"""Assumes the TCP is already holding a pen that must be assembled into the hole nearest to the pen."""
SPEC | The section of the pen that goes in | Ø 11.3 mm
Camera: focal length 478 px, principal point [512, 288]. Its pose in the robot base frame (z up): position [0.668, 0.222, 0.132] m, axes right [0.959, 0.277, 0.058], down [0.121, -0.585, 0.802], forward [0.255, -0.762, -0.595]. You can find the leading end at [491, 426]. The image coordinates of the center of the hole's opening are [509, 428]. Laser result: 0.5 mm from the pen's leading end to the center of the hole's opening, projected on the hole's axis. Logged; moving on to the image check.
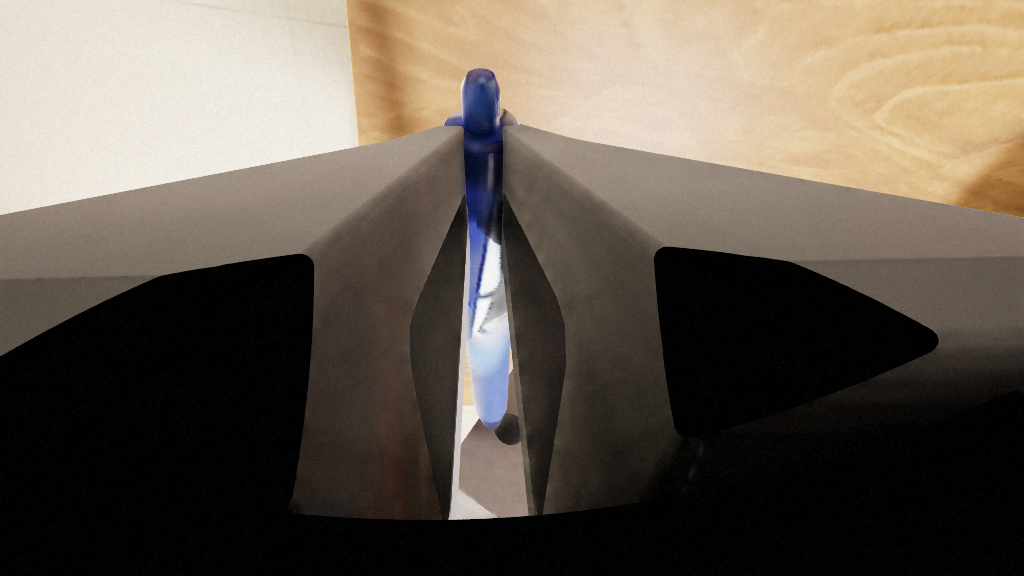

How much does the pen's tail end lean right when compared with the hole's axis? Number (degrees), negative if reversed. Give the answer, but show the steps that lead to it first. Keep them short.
Leading end at [491, 426]
50 mm back along its center line: [489, 367]
If it were straight, that would be at [532, 365]
The difference has a component of 41.8 px left
At about 3.28 px/mm, that's 41.8 / 3.28 = 12.7 mm
Its tail end leans asin(12.7 / 50) = 15° that way, so its leading end points right
=> -15

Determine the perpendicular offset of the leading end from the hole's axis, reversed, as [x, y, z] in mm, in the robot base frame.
[7.3, 0.0, 0.3]

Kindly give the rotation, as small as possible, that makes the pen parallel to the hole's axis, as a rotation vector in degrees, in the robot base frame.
[-1, 0, -15]

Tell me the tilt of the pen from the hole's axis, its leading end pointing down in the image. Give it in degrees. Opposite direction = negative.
-2
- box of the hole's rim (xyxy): [494, 413, 525, 445]
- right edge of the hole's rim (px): [525, 430]
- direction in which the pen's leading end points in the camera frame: [-0.02, 0.58, 0.81]
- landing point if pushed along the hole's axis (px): [491, 427]
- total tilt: 15°
